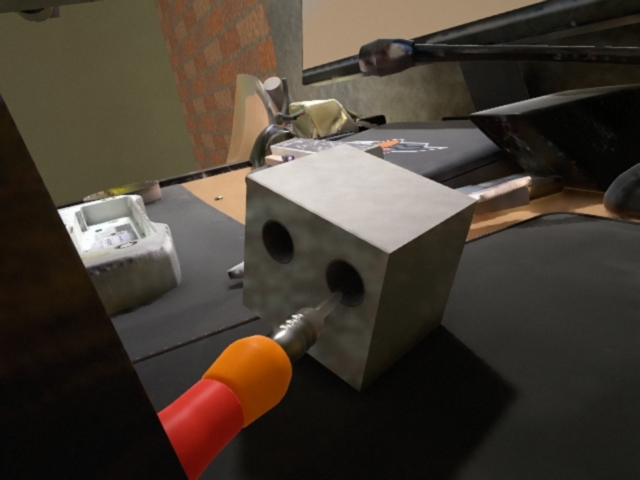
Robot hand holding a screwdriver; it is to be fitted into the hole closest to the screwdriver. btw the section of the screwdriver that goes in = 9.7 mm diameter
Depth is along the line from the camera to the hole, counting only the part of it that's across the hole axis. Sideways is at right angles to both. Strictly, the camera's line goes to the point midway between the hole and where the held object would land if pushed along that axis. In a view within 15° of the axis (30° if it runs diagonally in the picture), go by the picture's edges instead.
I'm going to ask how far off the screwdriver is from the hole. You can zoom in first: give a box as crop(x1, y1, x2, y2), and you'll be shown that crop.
crop(220, 180, 410, 370)
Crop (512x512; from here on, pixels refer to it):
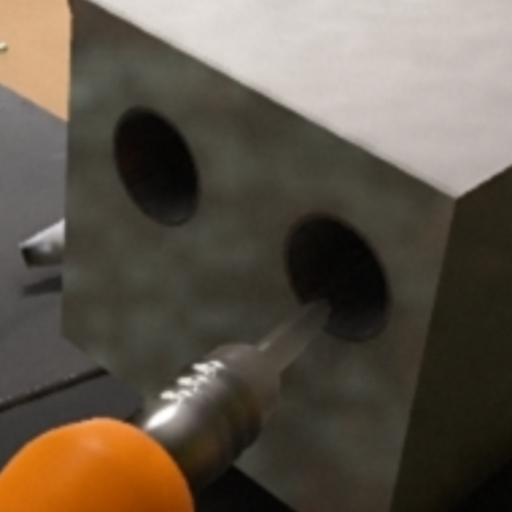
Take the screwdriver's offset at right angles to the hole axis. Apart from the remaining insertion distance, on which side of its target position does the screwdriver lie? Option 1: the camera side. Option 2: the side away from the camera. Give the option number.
2
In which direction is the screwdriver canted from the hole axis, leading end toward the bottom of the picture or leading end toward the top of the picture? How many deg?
7° up
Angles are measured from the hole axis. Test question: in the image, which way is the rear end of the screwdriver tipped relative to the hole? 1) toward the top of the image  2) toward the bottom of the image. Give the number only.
2
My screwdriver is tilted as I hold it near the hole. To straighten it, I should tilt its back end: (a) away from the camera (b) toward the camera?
a
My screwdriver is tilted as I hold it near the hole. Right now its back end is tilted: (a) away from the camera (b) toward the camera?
b
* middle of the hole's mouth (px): (336, 277)
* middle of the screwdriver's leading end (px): (327, 303)
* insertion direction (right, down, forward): [0.67, -0.33, 0.67]
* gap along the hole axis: 2 mm
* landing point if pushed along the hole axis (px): (337, 297)
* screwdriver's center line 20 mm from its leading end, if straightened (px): (195, 385)
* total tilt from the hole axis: 11°
